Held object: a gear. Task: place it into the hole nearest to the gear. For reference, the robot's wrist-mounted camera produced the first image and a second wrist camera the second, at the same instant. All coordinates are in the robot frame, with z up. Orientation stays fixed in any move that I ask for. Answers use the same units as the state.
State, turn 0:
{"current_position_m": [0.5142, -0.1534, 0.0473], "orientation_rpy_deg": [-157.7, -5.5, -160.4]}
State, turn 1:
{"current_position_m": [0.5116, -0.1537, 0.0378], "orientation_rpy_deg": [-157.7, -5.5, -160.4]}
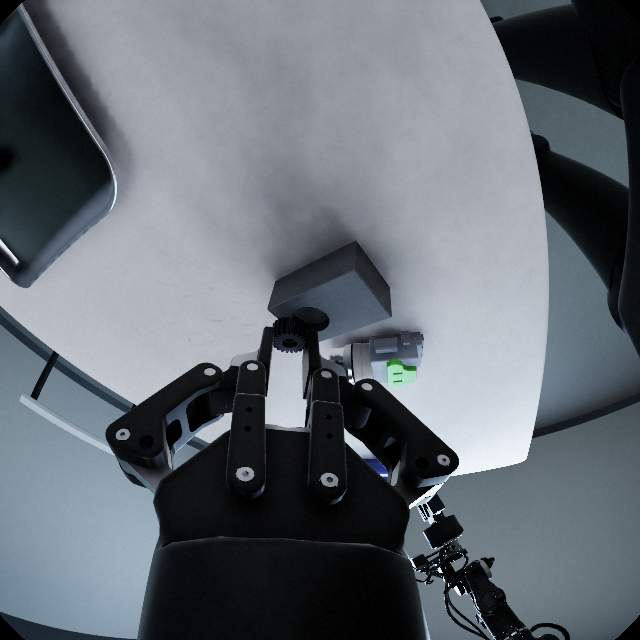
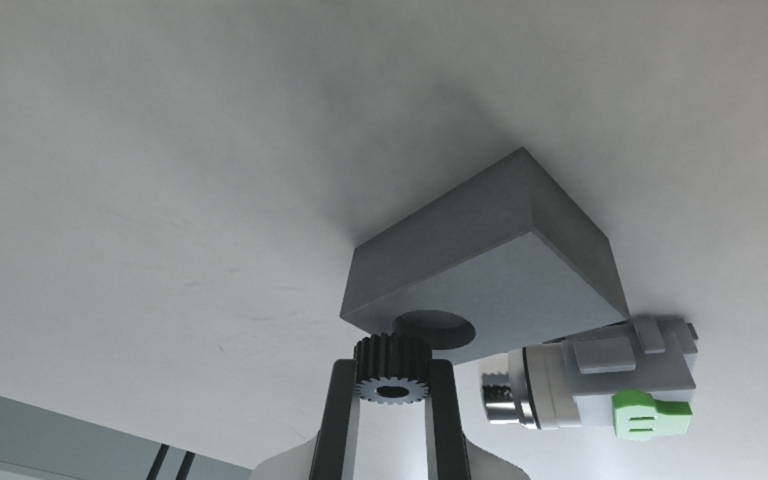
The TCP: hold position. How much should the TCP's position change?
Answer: [0.0000, 0.0000, 0.0000]

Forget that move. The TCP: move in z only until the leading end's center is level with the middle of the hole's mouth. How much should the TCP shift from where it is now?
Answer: [0.0000, 0.0000, -0.0049]

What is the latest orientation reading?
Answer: [-157.7, -5.5, -160.4]
